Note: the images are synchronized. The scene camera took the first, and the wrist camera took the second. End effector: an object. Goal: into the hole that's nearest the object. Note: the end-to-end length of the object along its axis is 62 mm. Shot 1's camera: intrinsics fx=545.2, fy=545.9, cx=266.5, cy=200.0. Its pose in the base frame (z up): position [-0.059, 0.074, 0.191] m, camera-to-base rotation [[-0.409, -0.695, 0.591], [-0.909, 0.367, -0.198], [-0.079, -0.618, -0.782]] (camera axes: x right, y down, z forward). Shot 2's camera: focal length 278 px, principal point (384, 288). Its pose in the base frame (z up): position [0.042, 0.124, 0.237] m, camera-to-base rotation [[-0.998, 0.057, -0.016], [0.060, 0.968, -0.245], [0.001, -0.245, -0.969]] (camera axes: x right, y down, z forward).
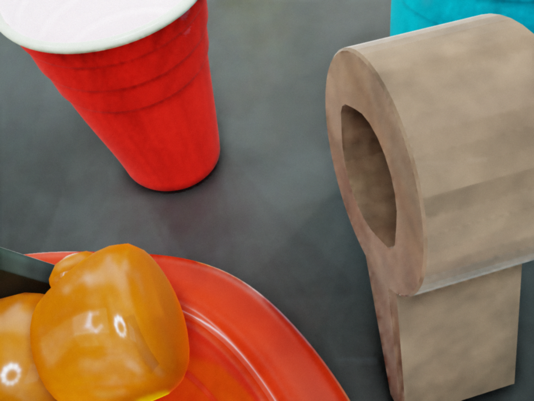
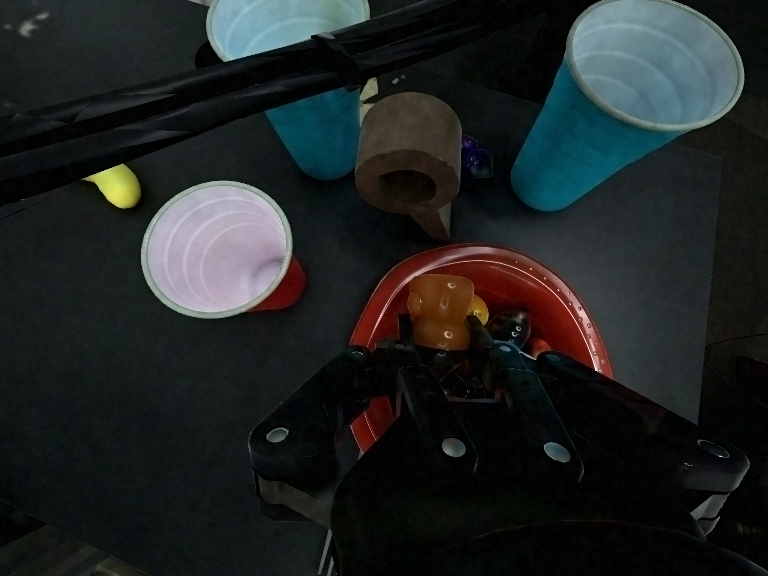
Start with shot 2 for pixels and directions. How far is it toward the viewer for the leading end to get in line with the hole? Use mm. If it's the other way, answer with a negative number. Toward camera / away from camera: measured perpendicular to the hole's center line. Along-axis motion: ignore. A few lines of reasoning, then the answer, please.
Shot 2: leading end at (440, 275), hole at (405, 188)
Shot 1: leading end at (166, 305), hole at (366, 175)
Let g be the gap along the axis, d the offset away from shot 2's camera, and s the offset to the right in shot 2
s ≈ 24.5 mm
In shot 2 it looks 46.3 mm out along the axis: 0.83 g + 0.56 d - 0.04 s = 46.3
In shot 1 it looks 16.8 mm across the axis (down is positive): 0.7 d + 0.72 s = 16.8
Solving: g = 57.8 mm, d = -1.2 mm
Answer: -1.2
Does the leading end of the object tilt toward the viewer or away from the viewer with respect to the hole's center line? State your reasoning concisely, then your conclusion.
If it were straight, the object would be seen about 73° from end-on
It's seen about 85° from end-on
Its rear end leans 85 - 73 = 12° away from the viewer, so its leading end points toward the viewer
Answer: Toward
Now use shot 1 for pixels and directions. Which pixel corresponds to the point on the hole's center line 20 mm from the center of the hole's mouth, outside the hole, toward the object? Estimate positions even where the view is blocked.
(295, 194)
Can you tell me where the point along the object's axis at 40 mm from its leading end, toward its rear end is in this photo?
(8, 374)
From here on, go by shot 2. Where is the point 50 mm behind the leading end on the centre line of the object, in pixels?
(435, 361)
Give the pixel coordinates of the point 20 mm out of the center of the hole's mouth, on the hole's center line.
(403, 216)
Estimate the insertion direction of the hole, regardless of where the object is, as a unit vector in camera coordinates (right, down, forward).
[0.09, -0.97, 0.24]
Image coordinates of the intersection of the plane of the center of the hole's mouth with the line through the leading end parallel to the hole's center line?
(444, 188)
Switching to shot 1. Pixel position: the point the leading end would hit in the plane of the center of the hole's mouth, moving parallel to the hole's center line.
(405, 237)
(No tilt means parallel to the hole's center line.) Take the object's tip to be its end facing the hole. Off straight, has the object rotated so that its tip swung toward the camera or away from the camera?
Toward the camera
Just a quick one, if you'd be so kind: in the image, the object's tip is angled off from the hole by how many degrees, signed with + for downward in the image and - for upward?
-8°
